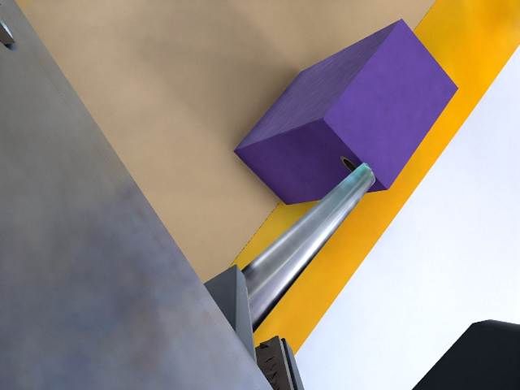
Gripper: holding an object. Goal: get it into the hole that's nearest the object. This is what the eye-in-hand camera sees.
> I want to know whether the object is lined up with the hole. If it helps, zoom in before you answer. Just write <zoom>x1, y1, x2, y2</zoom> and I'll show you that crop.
<zoom>300, 120, 460, 280</zoom>
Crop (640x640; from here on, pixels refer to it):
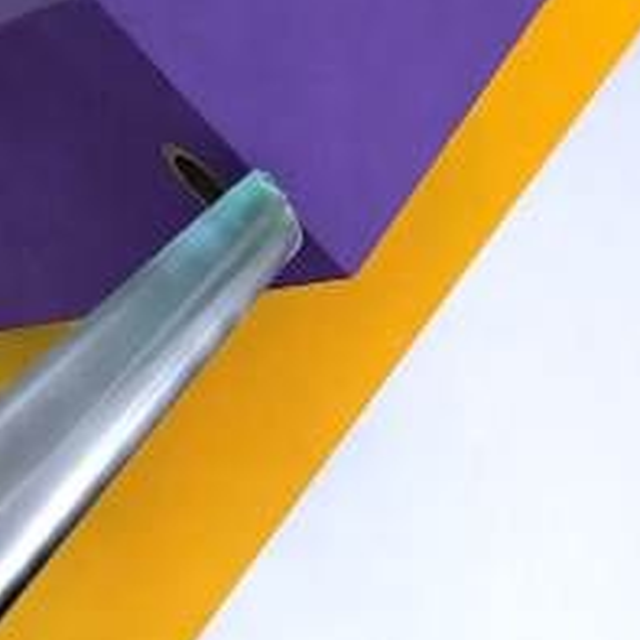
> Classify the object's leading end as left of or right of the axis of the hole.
right
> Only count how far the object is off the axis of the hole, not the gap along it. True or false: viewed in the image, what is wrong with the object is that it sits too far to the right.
True
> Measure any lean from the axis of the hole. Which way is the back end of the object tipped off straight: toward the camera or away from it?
The back end is tipped toward the camera.
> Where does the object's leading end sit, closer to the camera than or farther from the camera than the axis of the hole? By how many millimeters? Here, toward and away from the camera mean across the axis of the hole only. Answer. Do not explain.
8 mm closer
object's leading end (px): (282, 202)
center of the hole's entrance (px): (221, 203)
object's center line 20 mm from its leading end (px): (164, 326)
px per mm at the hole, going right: 11.4
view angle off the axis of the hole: 61 deg
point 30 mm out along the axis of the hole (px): (34, 458)
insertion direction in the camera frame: [0.58, -0.73, 0.37]
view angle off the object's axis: 42 deg
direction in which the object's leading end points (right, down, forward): [0.58, -0.52, 0.63]
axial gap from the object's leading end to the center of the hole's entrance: 1 mm
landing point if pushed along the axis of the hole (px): (289, 192)
